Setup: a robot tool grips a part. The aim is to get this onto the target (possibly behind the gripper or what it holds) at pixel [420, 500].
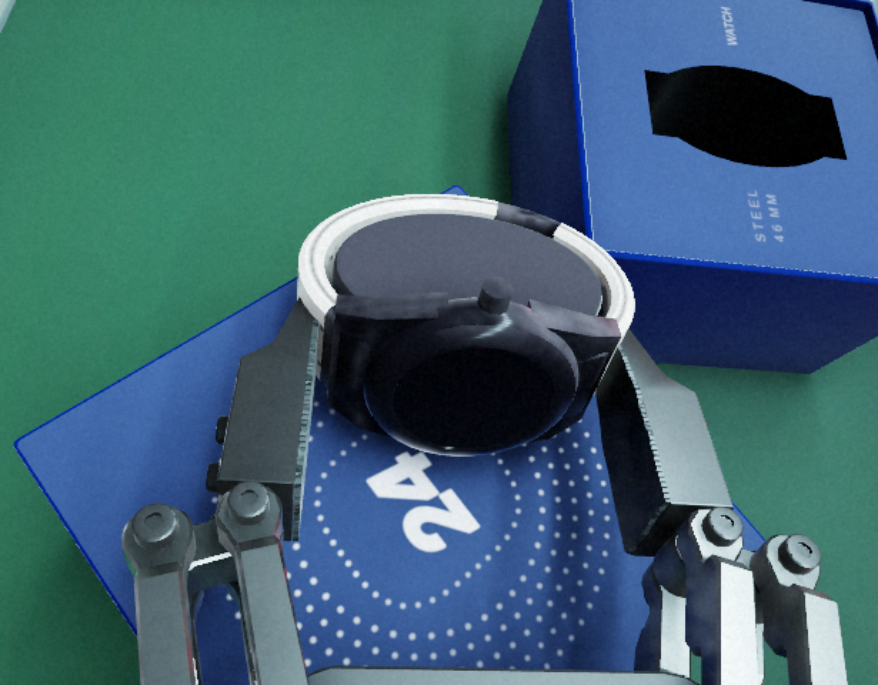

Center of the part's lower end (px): (452, 445)
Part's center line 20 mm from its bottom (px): (469, 388)
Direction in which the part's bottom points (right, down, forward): [-0.18, 0.68, 0.71]
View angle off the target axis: 14°
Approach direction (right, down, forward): [-0.20, 0.39, 0.90]
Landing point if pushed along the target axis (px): (445, 455)
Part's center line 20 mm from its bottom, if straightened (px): (471, 419)
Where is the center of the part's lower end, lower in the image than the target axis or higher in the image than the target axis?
Higher
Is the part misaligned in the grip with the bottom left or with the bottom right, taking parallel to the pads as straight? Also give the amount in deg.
0°
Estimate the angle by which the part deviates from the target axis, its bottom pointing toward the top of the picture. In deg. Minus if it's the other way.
-20
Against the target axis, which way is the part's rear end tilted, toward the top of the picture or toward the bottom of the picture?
Up
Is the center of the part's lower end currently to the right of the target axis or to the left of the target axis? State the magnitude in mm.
Right, 5.8 mm
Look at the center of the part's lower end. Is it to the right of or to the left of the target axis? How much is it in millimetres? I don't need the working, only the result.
Right, 5.8 mm
